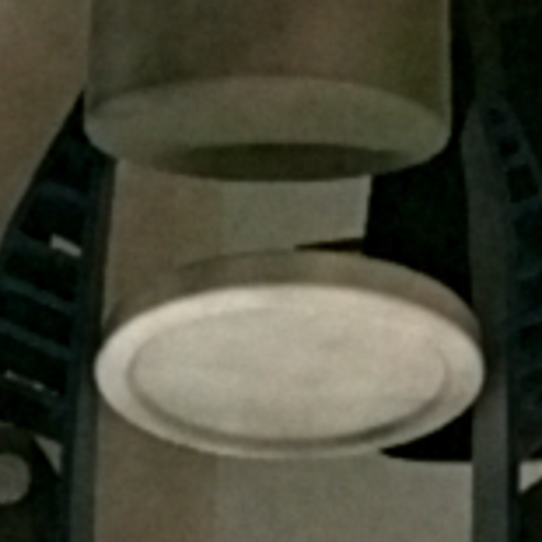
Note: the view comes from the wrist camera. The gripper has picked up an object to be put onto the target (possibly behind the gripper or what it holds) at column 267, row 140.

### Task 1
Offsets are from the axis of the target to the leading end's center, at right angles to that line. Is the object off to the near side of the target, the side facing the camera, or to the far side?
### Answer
far

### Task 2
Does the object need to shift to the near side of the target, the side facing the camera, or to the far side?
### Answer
near

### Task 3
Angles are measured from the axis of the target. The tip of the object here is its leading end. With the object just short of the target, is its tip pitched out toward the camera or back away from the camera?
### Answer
Back away from the camera

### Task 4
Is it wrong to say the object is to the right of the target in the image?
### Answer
No

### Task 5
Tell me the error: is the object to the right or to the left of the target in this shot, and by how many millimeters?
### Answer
To the right, 3 millimeters
